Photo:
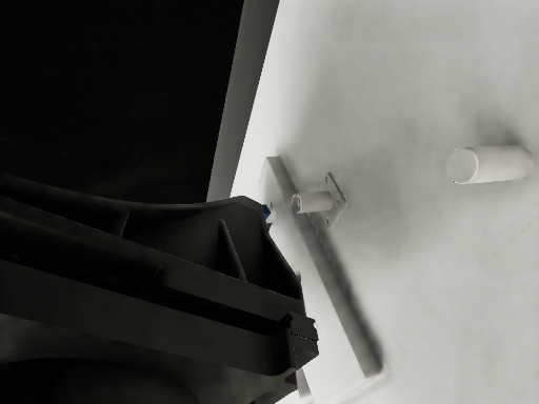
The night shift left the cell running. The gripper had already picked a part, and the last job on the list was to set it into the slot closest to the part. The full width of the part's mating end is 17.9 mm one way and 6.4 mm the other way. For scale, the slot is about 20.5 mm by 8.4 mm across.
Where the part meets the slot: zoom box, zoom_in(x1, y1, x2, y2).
zoom_in(210, 170, 320, 280)
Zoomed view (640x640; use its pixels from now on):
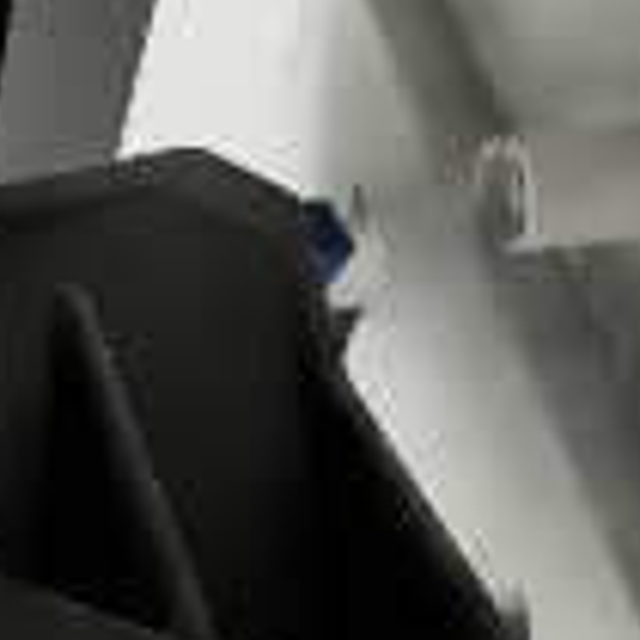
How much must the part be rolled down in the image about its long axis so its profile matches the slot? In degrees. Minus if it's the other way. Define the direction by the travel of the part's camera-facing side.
+2
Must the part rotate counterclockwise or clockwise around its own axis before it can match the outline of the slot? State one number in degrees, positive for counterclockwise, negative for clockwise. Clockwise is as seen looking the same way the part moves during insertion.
-2
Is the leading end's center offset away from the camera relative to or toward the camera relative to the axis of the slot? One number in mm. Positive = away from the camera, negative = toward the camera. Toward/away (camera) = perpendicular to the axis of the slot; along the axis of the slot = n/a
+0.3
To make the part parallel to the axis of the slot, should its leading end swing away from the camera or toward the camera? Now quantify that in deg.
23° toward
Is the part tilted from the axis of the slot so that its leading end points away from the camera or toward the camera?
Away
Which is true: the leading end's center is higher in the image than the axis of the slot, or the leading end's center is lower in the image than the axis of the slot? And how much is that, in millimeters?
0.4 mm higher
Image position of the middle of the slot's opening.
(343,285)
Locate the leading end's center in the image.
(293,286)
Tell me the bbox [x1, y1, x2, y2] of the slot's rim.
[305, 182, 385, 383]
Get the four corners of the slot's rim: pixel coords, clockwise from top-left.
(356,182), (385,253), (331,383), (305,314)
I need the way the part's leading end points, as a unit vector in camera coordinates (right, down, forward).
[0.70, 0.02, 0.71]
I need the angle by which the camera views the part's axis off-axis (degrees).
46
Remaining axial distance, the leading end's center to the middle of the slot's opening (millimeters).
5.0 mm
